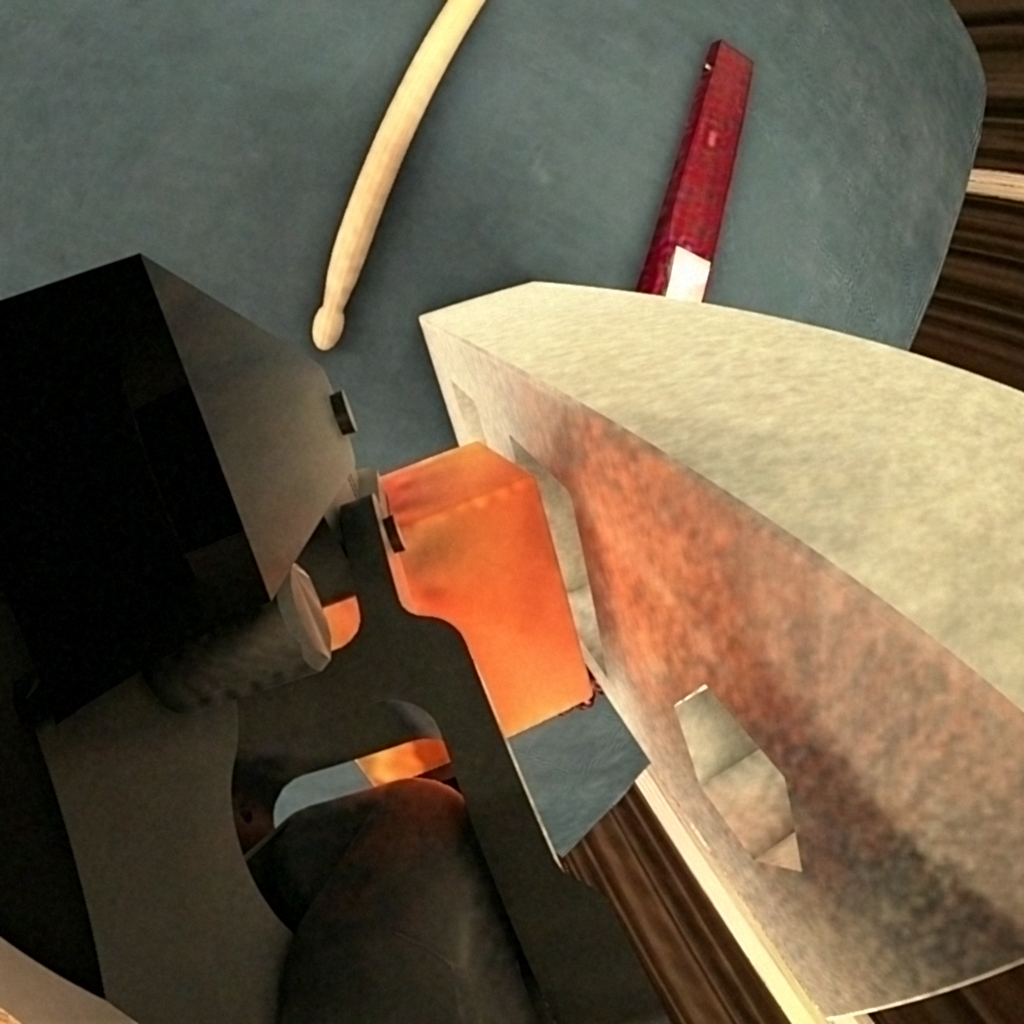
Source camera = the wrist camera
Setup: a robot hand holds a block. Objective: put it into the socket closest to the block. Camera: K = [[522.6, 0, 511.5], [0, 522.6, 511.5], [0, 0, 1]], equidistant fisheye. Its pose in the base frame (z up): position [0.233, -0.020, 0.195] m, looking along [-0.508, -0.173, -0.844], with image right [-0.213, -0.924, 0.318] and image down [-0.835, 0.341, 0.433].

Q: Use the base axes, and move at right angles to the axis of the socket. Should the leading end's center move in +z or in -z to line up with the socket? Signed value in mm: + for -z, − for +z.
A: +12

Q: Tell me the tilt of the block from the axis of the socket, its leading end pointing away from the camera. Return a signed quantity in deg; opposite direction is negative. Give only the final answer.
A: +5

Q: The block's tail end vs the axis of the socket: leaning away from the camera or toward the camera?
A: toward

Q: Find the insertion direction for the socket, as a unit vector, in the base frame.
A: [0.03, -1.00, 0.00]

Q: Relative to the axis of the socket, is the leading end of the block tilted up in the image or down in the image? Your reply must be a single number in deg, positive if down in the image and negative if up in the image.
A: -2

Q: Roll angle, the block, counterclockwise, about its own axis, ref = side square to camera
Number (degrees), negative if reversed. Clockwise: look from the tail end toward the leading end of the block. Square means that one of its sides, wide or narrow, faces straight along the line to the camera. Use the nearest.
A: -31

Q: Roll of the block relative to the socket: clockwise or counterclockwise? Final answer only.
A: counterclockwise

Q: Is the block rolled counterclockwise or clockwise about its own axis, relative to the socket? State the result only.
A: counterclockwise

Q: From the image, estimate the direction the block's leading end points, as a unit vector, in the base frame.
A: [0.00, -1.00, -0.08]

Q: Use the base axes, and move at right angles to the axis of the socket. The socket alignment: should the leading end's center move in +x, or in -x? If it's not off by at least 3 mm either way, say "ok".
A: -x

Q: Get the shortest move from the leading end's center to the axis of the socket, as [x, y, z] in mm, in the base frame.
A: [-9.5, -0.3, -11.6]

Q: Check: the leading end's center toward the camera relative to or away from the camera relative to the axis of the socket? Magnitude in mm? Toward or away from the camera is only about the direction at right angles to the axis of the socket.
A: toward, 15 mm

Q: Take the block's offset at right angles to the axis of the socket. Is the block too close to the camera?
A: Yes.
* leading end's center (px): [537, 566]
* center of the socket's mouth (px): [559, 558]
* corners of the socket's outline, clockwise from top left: [508, 433], [569, 492], [608, 680], [553, 599]
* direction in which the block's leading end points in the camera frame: [0.90, -0.38, 0.24]

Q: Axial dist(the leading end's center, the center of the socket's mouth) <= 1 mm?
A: no
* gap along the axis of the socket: 9 mm
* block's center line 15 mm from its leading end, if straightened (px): [478, 591]
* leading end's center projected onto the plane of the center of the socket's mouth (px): [571, 552]
